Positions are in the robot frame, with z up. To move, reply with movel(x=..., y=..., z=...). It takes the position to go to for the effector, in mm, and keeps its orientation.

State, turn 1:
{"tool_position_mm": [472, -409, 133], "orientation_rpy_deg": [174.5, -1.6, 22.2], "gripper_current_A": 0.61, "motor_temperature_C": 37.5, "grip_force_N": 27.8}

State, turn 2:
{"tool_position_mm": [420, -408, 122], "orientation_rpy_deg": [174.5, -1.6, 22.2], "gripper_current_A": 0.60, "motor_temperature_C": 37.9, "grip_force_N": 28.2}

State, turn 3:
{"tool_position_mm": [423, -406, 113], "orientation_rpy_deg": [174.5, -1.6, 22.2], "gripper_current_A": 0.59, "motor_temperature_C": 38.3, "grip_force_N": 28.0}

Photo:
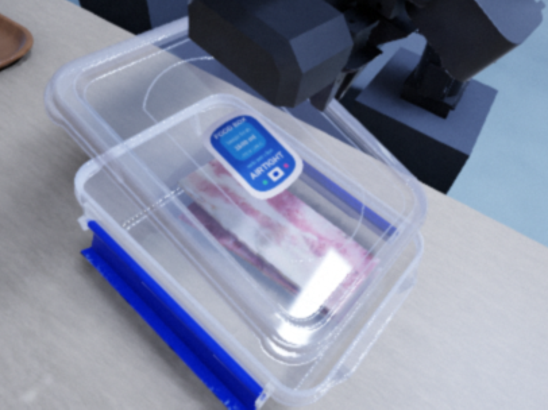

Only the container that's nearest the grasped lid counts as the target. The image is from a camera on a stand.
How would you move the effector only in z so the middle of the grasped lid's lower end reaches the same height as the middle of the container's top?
movel(x=423, y=-406, z=83)
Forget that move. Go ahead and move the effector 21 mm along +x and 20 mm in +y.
movel(x=444, y=-386, z=113)
